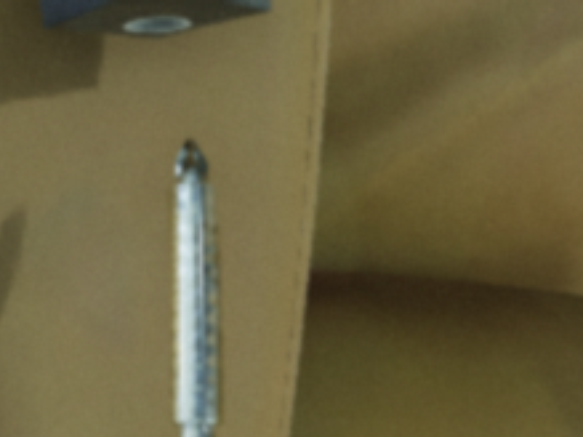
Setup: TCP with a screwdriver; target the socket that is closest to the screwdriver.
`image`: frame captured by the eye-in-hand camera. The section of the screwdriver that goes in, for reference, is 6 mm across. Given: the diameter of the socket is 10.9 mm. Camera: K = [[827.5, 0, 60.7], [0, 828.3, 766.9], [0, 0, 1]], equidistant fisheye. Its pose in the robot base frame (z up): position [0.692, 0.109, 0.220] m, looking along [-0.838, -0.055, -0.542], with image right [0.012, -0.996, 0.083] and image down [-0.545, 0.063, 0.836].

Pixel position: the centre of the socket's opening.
(157, 25)
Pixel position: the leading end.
(190, 139)
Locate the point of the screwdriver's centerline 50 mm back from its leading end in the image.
(196, 383)
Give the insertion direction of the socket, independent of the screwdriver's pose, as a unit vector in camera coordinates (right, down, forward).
[-0.11, -0.80, -0.60]
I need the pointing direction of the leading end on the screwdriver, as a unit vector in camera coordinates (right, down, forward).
[-0.01, -0.96, -0.29]
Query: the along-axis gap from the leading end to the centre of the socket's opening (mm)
26.4 mm
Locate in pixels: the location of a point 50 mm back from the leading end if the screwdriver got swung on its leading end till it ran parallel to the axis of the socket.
(209, 382)
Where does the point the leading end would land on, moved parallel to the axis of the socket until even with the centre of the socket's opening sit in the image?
(176, 14)
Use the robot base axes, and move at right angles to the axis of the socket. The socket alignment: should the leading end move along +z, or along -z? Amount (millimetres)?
-z, 7.9 mm
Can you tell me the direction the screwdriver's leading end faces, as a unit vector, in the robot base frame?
[0.77, -0.04, -0.64]
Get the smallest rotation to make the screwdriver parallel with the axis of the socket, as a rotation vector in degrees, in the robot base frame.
[4, -19, 6]
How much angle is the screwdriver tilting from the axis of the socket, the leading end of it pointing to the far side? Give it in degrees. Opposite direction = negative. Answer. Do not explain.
+20
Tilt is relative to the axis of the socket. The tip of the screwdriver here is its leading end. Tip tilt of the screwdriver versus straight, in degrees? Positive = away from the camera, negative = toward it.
+20°
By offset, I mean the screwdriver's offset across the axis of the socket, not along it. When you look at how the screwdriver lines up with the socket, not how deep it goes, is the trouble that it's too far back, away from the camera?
No
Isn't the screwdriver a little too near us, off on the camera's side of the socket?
Yes
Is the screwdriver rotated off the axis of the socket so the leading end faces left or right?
right
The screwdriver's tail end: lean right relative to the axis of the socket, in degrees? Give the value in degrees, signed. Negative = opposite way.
-3
